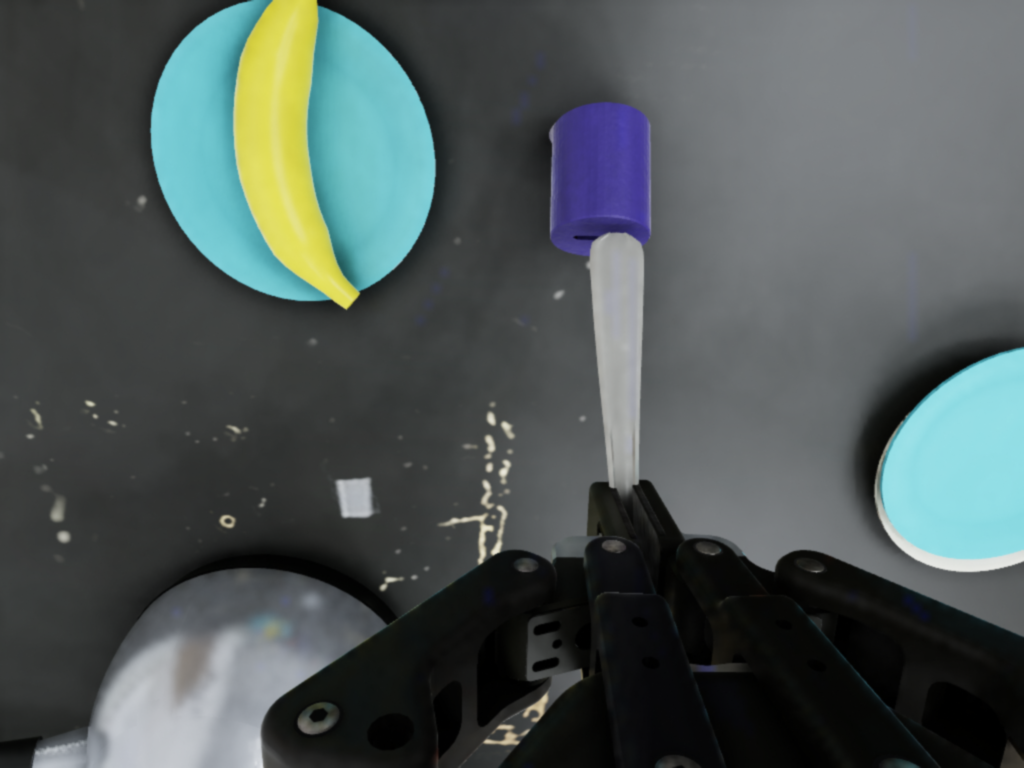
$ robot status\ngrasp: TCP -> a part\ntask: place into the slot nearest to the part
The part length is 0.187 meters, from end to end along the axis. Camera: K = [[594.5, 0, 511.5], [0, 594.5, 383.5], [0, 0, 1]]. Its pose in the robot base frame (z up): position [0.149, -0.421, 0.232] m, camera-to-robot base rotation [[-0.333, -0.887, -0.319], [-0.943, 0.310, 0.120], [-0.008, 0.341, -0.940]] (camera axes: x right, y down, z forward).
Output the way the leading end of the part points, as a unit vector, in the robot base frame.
[0.81, -0.29, -0.51]
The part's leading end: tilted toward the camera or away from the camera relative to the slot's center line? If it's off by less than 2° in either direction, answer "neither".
neither
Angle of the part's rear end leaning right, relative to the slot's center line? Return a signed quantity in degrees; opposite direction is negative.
2
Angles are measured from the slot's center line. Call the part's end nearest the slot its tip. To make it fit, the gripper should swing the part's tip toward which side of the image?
Right
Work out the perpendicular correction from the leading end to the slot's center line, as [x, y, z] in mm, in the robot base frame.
[-3.6, 5.0, -9.3]
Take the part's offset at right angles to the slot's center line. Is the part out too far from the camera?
No
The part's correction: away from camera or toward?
Away from the camera.
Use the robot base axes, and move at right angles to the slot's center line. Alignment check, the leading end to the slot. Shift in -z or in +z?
-z
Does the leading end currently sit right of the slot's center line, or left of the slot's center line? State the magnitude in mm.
Right, 5.0 mm
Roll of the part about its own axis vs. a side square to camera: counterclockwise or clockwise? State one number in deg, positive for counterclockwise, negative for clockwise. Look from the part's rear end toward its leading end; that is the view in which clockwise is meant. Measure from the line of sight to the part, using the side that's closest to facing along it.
-11
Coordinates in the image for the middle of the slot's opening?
(599, 238)
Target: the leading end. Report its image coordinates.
(616, 233)
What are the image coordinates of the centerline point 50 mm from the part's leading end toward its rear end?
(620, 399)
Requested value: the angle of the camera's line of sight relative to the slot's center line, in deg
67°
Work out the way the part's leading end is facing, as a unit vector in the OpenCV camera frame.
[0.01, -0.98, 0.19]
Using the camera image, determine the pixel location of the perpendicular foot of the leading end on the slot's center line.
(599, 246)
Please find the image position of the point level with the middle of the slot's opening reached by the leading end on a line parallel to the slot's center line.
(616, 224)
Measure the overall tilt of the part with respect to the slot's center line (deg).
2°
